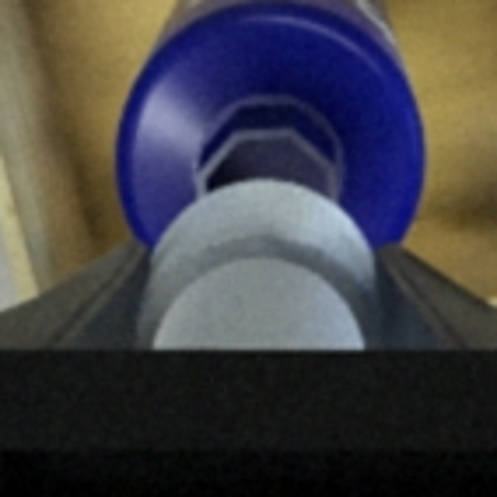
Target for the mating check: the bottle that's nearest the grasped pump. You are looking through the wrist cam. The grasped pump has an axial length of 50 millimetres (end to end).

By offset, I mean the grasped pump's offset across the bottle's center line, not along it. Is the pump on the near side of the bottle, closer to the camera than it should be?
Yes

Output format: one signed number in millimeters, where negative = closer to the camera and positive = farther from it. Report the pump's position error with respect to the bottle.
-2
